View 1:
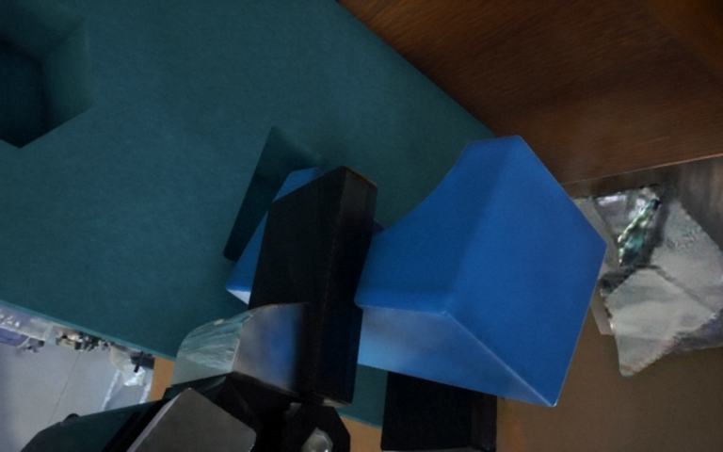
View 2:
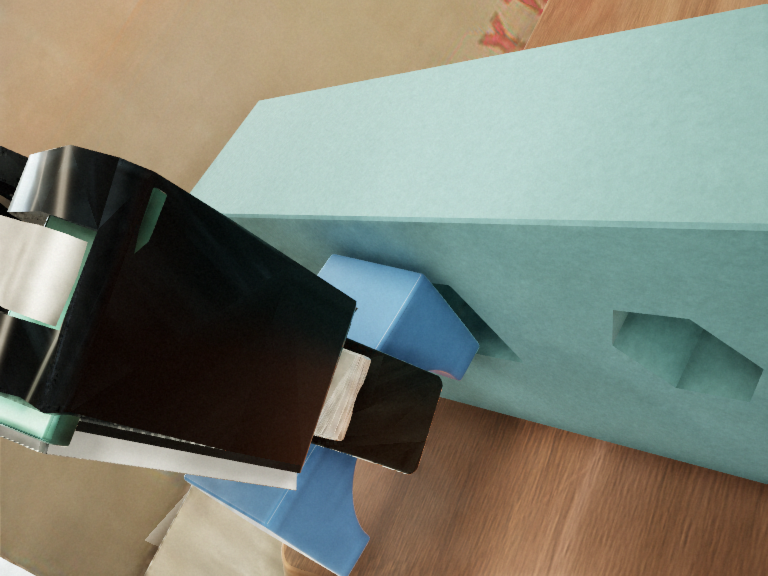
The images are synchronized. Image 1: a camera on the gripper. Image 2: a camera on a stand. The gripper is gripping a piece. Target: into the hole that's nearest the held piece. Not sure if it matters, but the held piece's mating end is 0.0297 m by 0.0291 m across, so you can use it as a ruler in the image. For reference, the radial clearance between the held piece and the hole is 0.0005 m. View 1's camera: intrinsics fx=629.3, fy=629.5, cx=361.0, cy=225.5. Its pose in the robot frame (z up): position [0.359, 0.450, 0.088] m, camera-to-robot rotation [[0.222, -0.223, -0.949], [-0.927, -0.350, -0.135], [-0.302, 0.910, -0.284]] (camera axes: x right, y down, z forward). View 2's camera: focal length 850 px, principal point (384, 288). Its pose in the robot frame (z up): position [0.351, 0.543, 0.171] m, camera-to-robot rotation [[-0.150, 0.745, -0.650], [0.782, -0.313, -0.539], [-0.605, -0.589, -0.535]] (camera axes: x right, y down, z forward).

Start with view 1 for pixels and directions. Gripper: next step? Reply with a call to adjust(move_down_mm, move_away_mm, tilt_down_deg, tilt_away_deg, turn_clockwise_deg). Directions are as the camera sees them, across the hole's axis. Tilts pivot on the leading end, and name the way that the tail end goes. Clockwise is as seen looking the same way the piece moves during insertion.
adjust(-10.1, 0.5, 0, 0, -10)
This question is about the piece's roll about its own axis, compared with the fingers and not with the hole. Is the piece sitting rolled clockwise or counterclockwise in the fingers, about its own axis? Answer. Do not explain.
Clockwise
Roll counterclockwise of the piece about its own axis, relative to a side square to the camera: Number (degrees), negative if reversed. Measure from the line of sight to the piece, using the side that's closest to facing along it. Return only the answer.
-31
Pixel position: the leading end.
(305, 264)
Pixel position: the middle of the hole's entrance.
(302, 218)
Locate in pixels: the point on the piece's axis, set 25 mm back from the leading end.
(380, 266)
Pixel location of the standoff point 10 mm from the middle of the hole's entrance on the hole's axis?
(329, 216)
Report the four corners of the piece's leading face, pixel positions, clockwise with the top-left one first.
(290, 170), (375, 245), (320, 355), (220, 287)
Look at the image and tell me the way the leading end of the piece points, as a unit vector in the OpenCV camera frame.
[-0.63, 0.03, 0.77]
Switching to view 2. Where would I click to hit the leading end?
(406, 298)
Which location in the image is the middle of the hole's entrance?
(443, 318)
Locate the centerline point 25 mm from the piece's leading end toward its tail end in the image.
(351, 389)
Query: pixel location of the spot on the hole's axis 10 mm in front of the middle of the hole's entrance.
(422, 353)
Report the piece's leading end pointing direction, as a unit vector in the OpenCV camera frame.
[0.50, -0.80, 0.32]
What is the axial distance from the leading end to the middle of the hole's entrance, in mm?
1.4
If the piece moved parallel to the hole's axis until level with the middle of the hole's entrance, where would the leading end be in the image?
(409, 293)
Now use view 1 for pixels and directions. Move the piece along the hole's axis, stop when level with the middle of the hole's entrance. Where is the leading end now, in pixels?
(301, 264)
